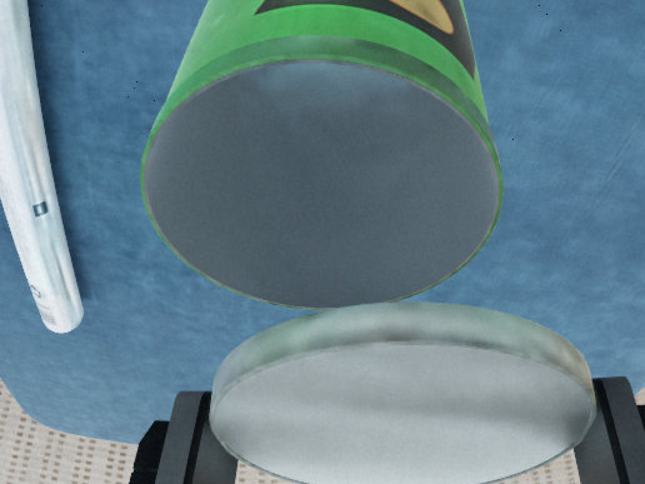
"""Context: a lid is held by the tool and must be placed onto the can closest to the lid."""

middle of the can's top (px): (319, 210)
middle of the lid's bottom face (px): (402, 406)
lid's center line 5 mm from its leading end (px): (403, 431)
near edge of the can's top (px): (312, 53)
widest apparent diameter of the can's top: 365 px
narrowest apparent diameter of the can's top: 256 px
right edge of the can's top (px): (501, 213)
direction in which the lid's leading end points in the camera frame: [-0.04, -0.80, 0.60]
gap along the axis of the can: 29.4 mm
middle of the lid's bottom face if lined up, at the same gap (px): (311, 350)
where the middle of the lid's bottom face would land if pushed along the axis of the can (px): (397, 279)
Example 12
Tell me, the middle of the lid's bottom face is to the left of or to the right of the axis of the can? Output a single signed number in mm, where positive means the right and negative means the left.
15.5
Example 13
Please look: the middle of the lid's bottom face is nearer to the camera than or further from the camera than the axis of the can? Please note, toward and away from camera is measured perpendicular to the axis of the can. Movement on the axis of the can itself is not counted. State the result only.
further
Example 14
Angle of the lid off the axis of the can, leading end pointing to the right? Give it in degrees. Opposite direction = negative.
0.7
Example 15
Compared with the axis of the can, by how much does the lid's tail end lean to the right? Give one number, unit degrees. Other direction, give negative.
-0.7
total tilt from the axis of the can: 0.7°
